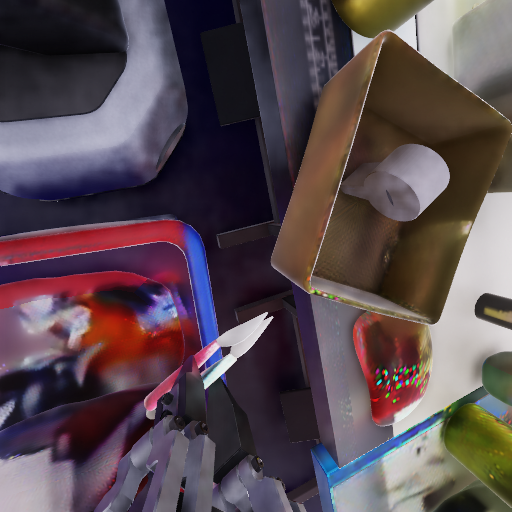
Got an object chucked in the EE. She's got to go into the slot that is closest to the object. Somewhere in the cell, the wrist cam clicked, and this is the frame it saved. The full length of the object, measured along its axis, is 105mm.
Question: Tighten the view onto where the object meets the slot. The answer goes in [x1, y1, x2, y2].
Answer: [190, 110, 480, 400]
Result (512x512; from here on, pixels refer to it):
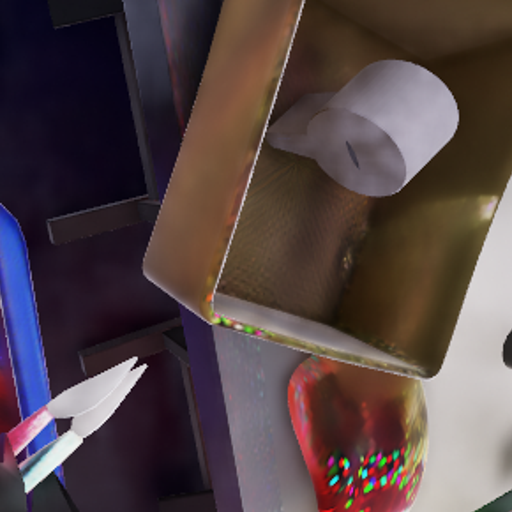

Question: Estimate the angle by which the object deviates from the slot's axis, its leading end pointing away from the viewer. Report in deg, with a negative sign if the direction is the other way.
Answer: -15

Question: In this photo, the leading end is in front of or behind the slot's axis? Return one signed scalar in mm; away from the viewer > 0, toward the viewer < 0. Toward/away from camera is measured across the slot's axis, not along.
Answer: 4.6

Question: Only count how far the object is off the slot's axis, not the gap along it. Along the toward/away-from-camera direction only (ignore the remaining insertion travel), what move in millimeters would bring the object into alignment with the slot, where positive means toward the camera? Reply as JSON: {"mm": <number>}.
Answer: {"mm": 4.6}
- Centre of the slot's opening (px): [352, 155]
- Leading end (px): [141, 361]
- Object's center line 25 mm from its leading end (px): [88, 405]
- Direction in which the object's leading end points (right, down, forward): [0.74, -0.66, -0.13]

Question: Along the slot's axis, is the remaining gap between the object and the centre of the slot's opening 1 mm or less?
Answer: No
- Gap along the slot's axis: 106.5 mm
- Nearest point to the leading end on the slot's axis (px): [143, 361]
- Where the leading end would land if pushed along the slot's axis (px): [346, 159]
